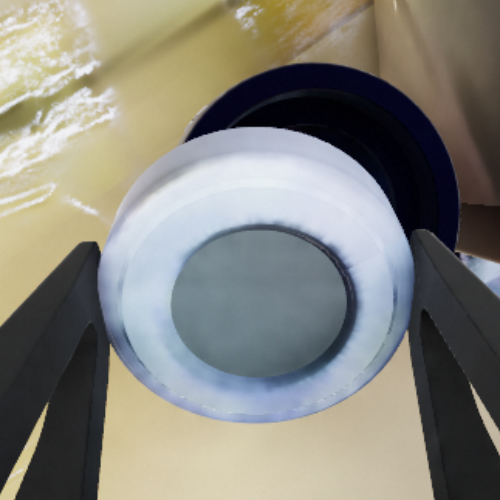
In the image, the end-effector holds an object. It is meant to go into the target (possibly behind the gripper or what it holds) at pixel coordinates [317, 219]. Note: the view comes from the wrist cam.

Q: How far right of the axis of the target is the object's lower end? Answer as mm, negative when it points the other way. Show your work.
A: Leading end at [257, 271], target at [317, 219]
Gap along the axis ≈ 27.3 mm
Pushed straight in, it lands at [249, 255]
Its miss has a component of 68.4 px left
Scale that way ≈ 4.01 px/mm
Offset = 68.4 / 4.01 = 17.1 mm
Answer: -17.1
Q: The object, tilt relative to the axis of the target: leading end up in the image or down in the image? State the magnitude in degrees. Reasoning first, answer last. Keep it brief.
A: Leading end at [257, 271]
10 mm back along its center line: [259, 296]
If it were straight, that would be at [261, 278]
The difference has a component of 19.1 px down in the image
At about 5.15 px/mm, that's 19.1 / 5.15 = 3.7 mm
Its rear end leans asin(3.7 / 10) = 22° that way, so its leading end points up in the image
Answer: Up, 22°
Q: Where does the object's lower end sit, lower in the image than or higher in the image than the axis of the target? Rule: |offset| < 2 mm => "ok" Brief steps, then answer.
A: Leading end at [257, 271], target at [317, 219]
Gap along the axis ≈ 27.3 mm
Pushed straight in, it lands at [249, 255]
Its miss has a component of 35.3 px down in the image
Scale that way ≈ 4.05 px/mm
Offset = 35.3 / 4.05 = 8.7 mm
Answer: Lower
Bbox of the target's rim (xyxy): [192, 89, 437, 340]
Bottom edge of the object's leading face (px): [258, 383]
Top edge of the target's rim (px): [318, 88]
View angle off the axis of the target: 10°
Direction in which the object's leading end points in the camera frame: [-0.07, -0.54, 0.84]
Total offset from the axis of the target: 19.2 mm
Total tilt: 22°
